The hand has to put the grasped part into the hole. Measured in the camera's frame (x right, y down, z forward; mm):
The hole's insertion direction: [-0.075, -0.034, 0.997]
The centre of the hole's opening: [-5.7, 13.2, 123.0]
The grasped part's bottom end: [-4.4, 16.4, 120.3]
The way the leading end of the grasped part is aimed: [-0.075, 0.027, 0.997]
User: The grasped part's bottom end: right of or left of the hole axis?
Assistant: Right
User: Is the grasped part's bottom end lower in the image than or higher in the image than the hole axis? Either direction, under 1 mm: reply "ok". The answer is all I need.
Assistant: Lower
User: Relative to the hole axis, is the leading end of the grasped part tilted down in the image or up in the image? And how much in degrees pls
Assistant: Down, 3 deg
